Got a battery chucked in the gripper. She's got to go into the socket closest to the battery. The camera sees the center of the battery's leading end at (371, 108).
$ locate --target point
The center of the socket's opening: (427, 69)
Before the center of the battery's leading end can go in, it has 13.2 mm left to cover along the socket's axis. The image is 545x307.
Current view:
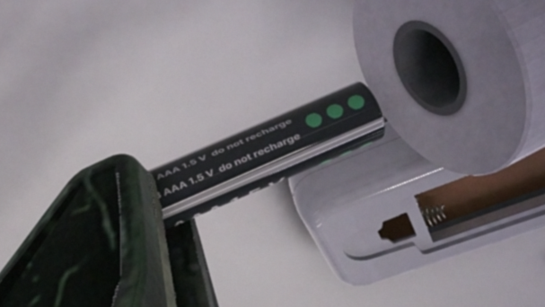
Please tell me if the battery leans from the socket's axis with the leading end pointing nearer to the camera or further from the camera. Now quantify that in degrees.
nearer, 10°
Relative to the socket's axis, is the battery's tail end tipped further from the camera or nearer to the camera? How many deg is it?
further, 10°
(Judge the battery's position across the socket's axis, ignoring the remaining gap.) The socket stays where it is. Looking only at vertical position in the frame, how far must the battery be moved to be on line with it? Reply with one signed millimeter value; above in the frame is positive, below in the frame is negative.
+1.6 mm
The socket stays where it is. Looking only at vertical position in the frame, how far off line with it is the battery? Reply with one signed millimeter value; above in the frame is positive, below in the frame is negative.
-1.6 mm
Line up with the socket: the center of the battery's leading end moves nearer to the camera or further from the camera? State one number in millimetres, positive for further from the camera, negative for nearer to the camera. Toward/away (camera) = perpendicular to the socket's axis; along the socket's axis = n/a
2.2
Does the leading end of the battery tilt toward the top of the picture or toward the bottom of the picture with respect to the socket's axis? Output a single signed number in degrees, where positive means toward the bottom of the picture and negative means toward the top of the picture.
4
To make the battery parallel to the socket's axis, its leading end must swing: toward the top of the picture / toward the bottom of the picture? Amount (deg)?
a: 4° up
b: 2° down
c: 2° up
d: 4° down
a
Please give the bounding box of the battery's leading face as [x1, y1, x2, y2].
[355, 79, 387, 138]
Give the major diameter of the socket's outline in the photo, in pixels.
85 px
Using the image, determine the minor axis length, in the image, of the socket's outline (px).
52 px
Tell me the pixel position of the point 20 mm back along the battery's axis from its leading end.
(256, 157)
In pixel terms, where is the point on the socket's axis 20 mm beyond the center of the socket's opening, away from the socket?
(325, 120)
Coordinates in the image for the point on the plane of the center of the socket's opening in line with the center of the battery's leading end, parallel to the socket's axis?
(439, 74)
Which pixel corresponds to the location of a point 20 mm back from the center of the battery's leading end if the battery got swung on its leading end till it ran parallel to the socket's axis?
(264, 163)
